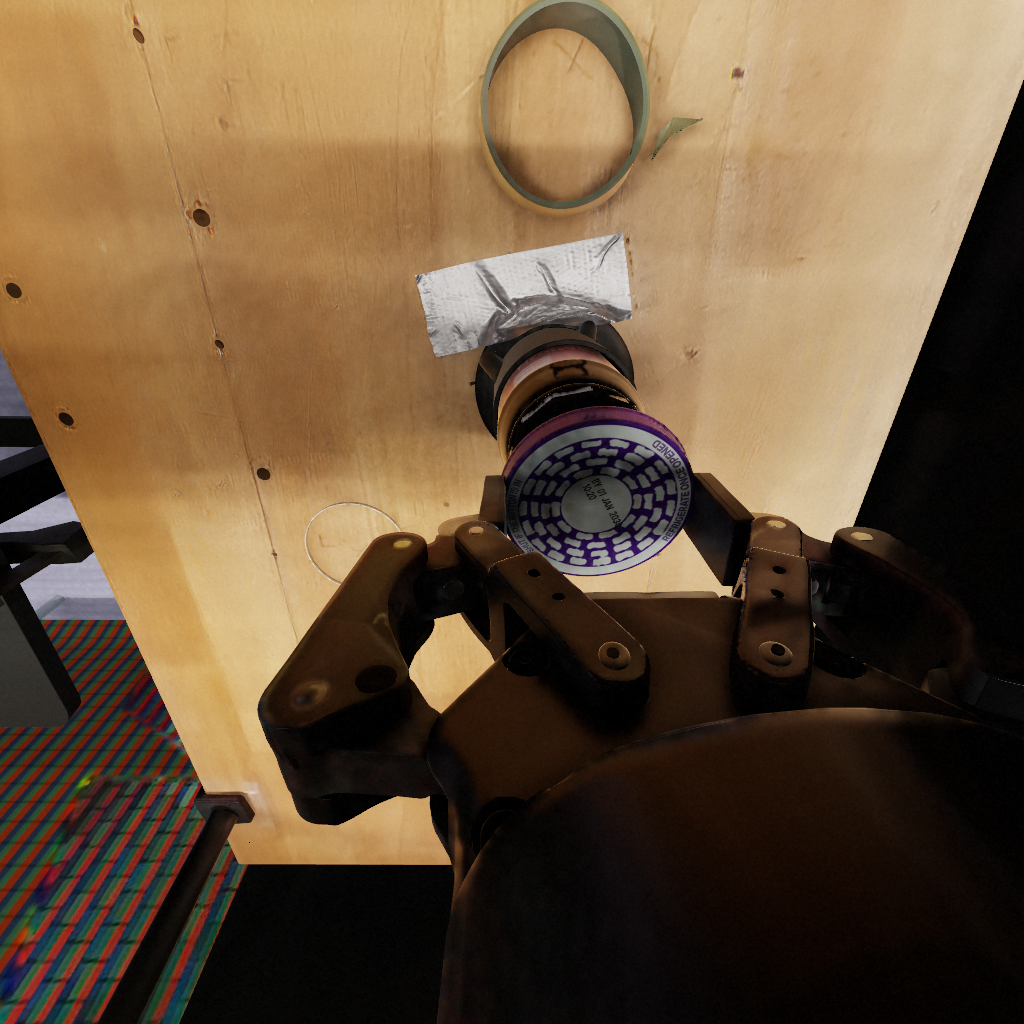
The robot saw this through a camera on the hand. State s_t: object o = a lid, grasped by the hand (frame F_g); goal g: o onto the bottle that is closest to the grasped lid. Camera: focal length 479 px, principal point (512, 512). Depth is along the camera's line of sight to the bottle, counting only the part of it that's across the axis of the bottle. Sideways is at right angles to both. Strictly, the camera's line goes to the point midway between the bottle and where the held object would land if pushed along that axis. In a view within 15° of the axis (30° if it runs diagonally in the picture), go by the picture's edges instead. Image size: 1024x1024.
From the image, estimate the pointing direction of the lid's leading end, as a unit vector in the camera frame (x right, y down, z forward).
[-0.01, -0.60, 0.80]
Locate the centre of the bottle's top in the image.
(581, 462)
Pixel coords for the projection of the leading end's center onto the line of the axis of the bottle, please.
(594, 497)
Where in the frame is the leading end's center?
(593, 493)
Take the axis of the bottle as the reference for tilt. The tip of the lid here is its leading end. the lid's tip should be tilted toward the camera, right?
no
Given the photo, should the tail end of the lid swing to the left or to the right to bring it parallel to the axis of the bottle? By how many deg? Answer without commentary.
Right, 3°
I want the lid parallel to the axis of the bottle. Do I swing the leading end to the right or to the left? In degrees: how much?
Left, 3°
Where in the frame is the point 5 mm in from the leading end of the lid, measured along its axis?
(595, 501)
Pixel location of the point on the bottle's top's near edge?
(557, 395)
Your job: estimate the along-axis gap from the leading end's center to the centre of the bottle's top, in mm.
33.2 mm
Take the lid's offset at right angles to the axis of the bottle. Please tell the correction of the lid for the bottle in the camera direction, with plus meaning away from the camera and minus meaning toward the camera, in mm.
+1.5 mm
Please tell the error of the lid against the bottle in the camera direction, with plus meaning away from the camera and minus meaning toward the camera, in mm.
-1.5 mm
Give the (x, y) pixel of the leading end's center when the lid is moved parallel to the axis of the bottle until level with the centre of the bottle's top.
(581, 459)
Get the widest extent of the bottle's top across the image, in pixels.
145 px
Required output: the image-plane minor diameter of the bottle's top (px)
131 px
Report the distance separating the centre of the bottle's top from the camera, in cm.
20.4 cm
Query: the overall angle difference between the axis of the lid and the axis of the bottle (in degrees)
10°
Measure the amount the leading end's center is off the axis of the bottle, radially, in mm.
1.5 mm
